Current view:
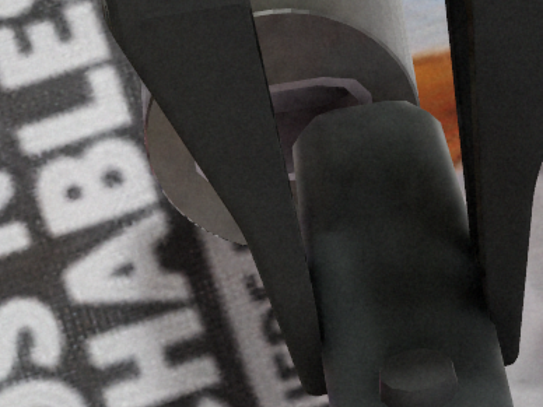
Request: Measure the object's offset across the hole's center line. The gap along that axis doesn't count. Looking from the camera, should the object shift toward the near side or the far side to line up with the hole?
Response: Far side
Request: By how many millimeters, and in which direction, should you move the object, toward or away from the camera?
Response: 3.6 mm away from the camera
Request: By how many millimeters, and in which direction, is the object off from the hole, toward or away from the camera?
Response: 3.6 mm toward the camera
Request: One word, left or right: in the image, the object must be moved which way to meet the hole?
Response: left
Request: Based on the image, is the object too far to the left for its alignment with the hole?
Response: No
